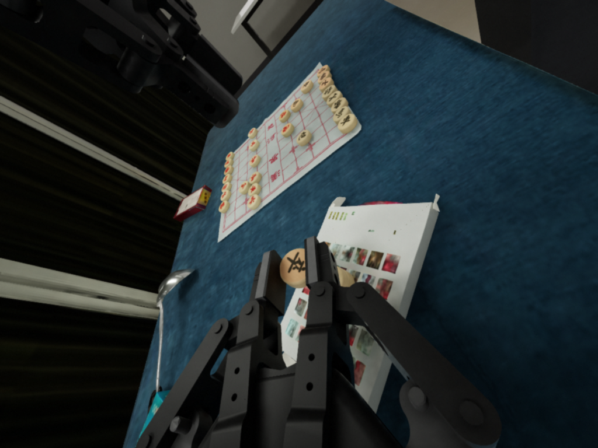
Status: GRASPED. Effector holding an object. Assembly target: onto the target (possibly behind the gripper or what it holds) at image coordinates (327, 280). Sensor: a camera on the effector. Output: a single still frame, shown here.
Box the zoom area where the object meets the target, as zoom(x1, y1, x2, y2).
zoom(260, 240, 360, 340)
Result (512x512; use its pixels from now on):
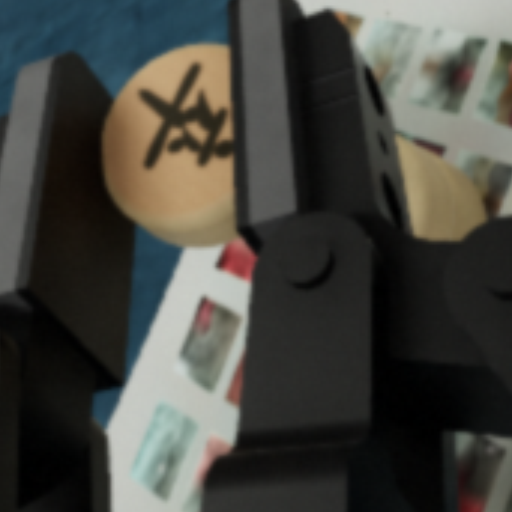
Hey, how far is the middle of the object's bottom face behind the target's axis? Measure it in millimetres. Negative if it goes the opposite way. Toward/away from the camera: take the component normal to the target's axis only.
0.3
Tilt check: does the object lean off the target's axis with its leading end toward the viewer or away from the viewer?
away
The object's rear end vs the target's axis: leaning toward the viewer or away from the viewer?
toward
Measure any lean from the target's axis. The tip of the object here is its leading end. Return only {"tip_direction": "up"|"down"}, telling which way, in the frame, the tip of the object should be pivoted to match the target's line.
{"tip_direction": "up"}
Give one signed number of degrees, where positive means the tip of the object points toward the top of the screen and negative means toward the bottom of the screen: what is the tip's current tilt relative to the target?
-10
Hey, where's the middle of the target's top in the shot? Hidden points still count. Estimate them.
x=348, y=205
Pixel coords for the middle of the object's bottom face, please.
x=215, y=157
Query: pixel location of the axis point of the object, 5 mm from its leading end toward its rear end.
x=199, y=143
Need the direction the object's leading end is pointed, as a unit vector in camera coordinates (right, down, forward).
[0.42, 0.53, 0.74]
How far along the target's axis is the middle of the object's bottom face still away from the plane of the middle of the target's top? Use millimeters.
29.5 mm
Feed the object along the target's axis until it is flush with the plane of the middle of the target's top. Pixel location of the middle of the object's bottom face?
x=342, y=216
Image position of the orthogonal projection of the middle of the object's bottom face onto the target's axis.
x=222, y=145
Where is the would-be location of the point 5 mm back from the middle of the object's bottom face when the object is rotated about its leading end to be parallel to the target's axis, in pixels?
x=190, y=146
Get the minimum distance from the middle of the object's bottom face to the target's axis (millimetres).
1.8 mm
